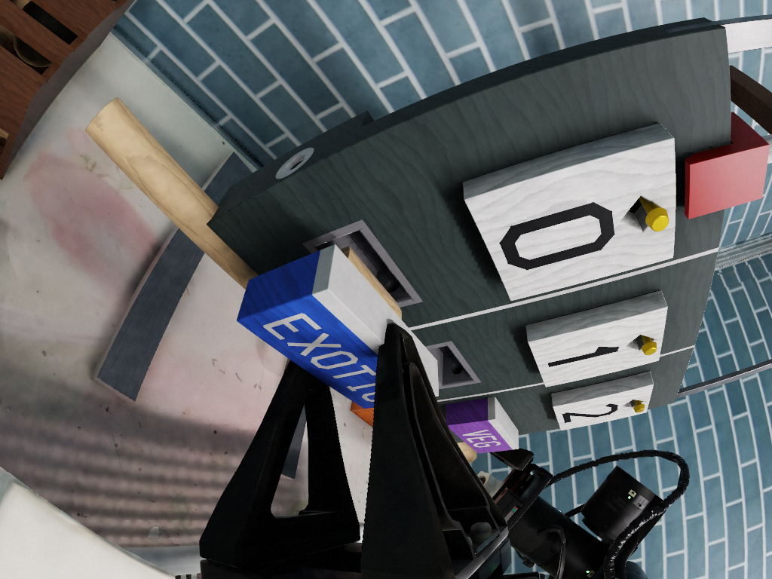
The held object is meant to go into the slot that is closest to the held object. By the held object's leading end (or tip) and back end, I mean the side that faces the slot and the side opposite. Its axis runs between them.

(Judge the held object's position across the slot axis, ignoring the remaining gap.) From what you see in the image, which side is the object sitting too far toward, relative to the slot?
The left
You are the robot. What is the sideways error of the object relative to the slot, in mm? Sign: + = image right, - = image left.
-2 mm
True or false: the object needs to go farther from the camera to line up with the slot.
True
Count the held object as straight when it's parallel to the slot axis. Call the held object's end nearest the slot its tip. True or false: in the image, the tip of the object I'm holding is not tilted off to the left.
False
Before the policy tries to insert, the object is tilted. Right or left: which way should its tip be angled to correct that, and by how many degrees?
Right, 5 degrees
